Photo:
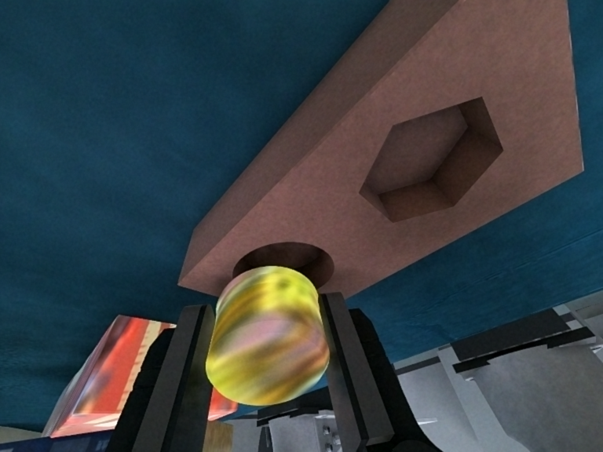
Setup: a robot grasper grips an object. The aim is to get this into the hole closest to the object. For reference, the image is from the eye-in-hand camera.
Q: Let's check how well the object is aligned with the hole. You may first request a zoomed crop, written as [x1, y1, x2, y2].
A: [150, 200, 380, 430]
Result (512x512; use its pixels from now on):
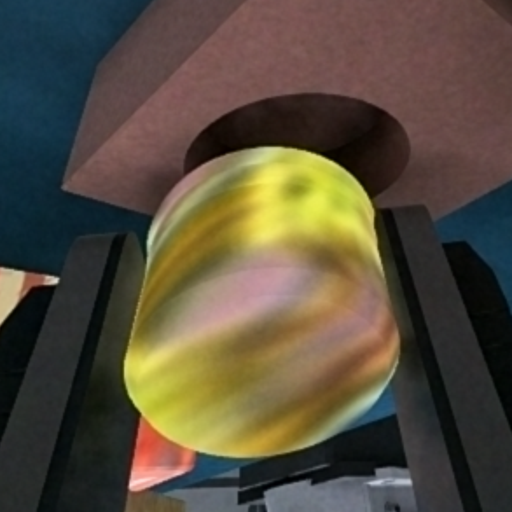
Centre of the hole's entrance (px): [298, 167]
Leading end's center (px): [264, 236]
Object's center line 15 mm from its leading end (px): [264, 319]
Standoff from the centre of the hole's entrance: 8.9 mm
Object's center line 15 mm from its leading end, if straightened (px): [265, 340]
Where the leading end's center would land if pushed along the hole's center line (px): [263, 187]
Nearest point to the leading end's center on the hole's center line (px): [301, 217]

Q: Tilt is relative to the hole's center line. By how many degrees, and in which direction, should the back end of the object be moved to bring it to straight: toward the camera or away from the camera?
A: 20°, away from the camera

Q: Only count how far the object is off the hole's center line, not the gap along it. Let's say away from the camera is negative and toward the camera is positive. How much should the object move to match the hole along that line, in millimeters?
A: +5.5 mm

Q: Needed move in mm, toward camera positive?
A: 5.5 mm

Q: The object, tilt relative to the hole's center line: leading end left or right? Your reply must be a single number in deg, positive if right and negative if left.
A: 0

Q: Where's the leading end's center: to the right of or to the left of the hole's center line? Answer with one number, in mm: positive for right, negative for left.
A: -5.9

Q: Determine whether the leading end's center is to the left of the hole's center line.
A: Yes
